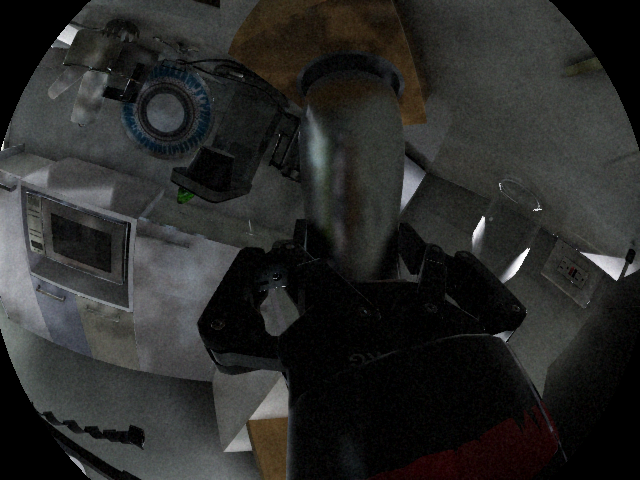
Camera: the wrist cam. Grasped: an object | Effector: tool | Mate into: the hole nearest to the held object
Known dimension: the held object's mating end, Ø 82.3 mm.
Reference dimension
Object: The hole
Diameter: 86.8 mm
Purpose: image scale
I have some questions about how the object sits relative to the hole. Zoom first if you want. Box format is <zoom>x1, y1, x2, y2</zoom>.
<zoom>210, 0, 520, 310</zoom>
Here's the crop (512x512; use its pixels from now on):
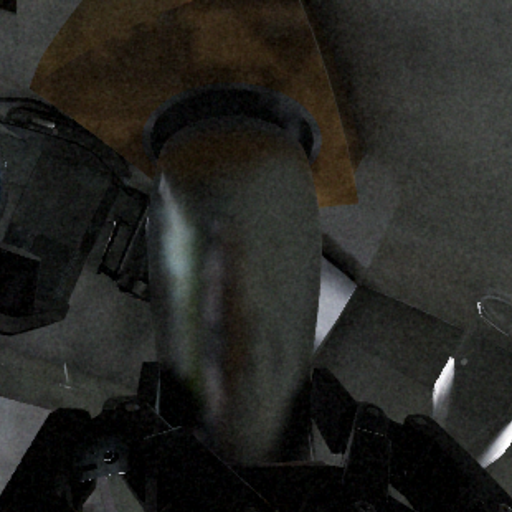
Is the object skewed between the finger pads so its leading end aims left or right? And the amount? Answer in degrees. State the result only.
1° right
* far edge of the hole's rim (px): [233, 187]
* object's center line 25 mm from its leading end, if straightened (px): [233, 197]
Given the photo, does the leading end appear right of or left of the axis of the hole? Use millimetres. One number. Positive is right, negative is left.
0.3
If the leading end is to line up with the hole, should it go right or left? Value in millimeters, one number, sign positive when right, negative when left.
-0.3
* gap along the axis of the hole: 5.7 mm
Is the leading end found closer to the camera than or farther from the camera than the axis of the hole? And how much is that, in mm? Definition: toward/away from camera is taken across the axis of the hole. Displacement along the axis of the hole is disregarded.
6.5 mm farther
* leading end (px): [233, 160]
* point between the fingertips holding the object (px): [233, 378]
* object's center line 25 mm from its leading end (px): [233, 197]
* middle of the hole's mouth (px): [231, 145]
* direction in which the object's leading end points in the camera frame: [0.03, -1.00, 0.02]
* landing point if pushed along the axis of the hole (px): [232, 152]
